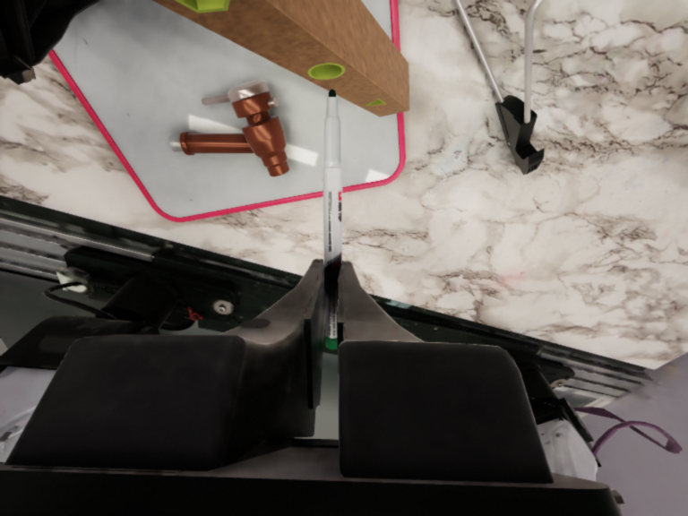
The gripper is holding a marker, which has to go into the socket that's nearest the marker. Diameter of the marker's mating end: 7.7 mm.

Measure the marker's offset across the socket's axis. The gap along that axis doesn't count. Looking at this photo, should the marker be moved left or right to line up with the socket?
It should be moved left.
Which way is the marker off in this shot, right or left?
It's off to the right.
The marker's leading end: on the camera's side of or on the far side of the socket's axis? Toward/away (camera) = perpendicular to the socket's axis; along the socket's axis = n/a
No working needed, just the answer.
far side
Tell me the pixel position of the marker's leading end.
[332, 89]
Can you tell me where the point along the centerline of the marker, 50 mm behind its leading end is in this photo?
[332, 198]
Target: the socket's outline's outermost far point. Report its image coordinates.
[327, 78]
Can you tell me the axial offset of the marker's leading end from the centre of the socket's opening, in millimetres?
4.6 mm
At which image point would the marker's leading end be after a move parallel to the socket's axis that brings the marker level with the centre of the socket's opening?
[331, 78]
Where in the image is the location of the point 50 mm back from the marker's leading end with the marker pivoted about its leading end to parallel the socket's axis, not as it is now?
[341, 198]
